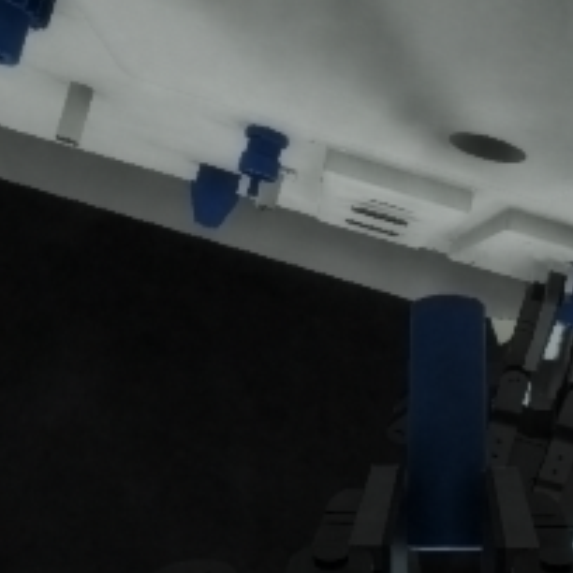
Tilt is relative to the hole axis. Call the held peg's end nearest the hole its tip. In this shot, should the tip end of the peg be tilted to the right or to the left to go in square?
It should be tilted to the right.
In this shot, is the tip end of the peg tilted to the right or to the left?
It's tilted to the left.
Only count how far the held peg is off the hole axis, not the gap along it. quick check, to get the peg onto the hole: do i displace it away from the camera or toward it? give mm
toward the camera, 4.6 mm
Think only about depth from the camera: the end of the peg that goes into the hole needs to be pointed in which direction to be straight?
Toward the camera
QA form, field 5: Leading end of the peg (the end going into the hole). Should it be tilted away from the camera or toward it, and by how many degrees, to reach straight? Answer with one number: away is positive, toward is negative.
-15°
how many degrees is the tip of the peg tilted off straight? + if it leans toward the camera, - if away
-15°
